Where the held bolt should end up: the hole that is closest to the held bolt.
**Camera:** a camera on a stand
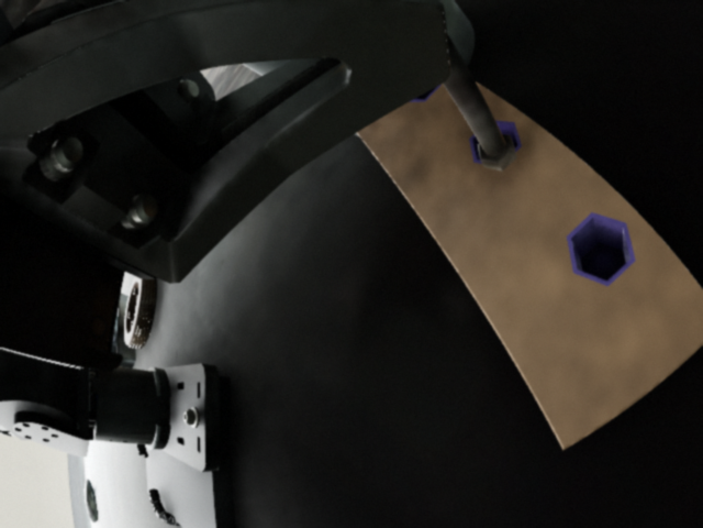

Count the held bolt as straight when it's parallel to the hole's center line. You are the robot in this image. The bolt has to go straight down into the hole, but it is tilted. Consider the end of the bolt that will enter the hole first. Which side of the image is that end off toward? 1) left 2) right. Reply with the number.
1
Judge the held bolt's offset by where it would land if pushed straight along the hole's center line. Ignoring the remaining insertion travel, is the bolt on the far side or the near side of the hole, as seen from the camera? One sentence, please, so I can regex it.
It is on the near side.
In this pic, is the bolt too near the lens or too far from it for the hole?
Too near
